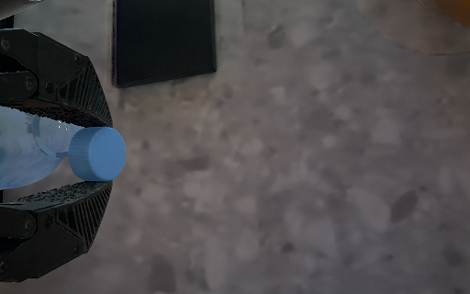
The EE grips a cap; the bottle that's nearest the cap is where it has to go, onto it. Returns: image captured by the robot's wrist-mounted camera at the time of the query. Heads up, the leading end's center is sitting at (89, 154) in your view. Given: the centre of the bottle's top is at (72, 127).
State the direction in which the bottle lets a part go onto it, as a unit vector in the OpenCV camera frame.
[-0.96, 0.11, 0.26]

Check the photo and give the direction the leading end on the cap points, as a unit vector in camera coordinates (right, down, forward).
[-0.94, 0.02, 0.34]

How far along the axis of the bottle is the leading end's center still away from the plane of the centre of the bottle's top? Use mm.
5 mm

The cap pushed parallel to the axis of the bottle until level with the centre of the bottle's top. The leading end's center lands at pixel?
(81, 155)

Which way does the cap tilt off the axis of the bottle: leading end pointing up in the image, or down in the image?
up

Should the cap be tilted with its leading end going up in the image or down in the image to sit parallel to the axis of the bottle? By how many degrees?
down, 5°

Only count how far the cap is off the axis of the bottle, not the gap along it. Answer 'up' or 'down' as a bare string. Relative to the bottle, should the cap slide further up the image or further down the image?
up

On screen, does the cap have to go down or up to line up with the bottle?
Up

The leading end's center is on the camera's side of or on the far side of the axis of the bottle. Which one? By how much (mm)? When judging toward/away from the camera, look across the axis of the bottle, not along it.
far side, 3 mm

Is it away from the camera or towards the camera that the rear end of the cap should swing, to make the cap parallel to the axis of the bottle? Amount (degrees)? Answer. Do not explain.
away, 5°

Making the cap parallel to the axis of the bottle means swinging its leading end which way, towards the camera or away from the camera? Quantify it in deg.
towards, 5°
